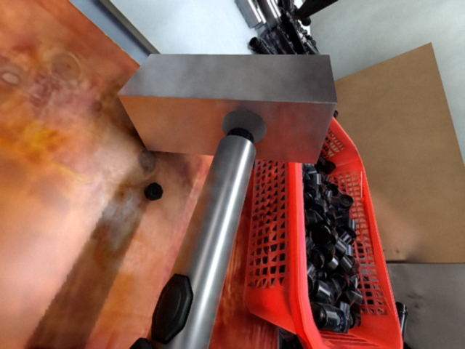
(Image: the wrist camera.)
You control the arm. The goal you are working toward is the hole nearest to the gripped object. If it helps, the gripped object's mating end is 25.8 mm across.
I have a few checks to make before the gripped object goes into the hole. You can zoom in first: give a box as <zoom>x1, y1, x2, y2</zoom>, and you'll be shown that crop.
<zoom>150, 70, 360, 280</zoom>
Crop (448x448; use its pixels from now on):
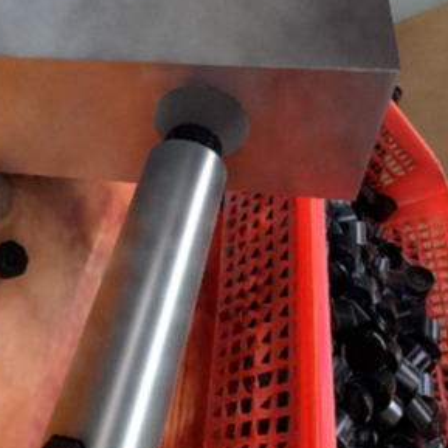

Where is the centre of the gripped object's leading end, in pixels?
[194, 142]

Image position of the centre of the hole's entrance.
[200, 124]

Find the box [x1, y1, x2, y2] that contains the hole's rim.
[153, 84, 249, 159]

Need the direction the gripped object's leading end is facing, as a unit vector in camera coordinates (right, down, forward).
[0.24, -0.81, 0.53]

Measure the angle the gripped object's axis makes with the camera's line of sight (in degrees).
48°

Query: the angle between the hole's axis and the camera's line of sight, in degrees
42°

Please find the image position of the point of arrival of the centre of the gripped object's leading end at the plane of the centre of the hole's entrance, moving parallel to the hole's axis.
[196, 135]

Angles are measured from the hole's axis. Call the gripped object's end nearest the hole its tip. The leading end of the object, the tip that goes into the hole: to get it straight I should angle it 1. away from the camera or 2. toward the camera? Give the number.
1

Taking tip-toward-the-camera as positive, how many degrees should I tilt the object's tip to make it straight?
-4 degrees

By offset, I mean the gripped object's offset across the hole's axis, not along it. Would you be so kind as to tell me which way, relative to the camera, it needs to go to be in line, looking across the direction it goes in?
Toward the camera

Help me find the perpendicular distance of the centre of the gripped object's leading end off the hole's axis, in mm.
5.1 mm
